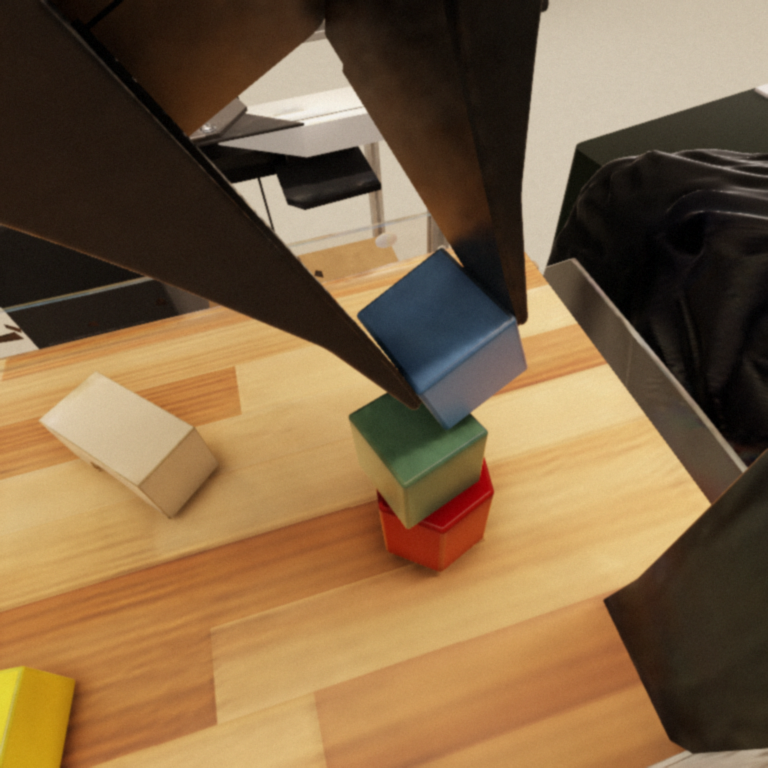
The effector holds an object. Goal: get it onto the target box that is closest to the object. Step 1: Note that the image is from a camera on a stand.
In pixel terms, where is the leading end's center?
x=455, y=363
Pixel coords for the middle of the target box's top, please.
x=416, y=422
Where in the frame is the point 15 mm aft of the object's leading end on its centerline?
x=442, y=339
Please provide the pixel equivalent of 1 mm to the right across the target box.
3.6
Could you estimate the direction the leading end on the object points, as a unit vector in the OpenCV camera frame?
[0.34, 0.39, 0.85]
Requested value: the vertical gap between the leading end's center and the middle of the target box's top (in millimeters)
6.7
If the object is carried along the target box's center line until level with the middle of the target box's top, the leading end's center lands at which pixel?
x=454, y=377
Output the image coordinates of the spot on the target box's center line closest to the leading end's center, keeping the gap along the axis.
x=416, y=409
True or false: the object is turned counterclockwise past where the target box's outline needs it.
False
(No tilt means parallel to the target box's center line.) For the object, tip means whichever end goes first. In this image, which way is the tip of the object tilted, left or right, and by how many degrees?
Right, 15 degrees
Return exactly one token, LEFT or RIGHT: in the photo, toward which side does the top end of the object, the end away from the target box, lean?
LEFT
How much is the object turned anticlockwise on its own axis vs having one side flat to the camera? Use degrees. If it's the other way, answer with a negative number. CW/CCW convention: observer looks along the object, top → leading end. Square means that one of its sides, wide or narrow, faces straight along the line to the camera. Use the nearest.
+12
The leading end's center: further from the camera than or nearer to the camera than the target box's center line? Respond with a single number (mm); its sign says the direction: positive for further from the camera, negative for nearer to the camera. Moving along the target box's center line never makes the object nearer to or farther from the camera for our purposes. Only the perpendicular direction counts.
+16.3
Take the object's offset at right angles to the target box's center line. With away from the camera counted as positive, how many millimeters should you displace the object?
-16.3 mm
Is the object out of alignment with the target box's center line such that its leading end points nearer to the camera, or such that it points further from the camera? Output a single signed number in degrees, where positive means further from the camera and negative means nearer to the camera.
+14
